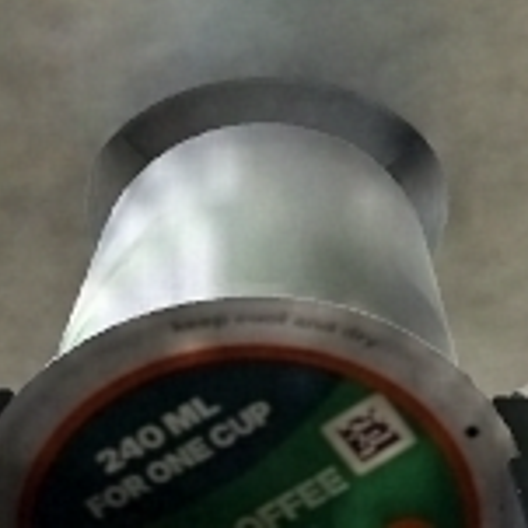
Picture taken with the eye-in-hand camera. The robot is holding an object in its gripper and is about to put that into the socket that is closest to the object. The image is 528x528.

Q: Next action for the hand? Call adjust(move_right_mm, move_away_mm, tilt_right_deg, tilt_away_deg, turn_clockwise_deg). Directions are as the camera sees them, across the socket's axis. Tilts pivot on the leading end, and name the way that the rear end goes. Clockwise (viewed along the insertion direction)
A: adjust(0.2, -0.8, 1, 16, 0)
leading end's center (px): (264, 256)
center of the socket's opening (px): (268, 209)
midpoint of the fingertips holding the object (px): (254, 488)
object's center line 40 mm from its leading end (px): (252, 505)
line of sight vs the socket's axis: 48°
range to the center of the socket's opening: 20.9 cm
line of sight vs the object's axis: 33°
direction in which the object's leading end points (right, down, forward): [-0.07, -0.34, 0.94]
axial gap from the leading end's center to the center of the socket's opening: 6.3 mm
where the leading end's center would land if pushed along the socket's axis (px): (266, 213)
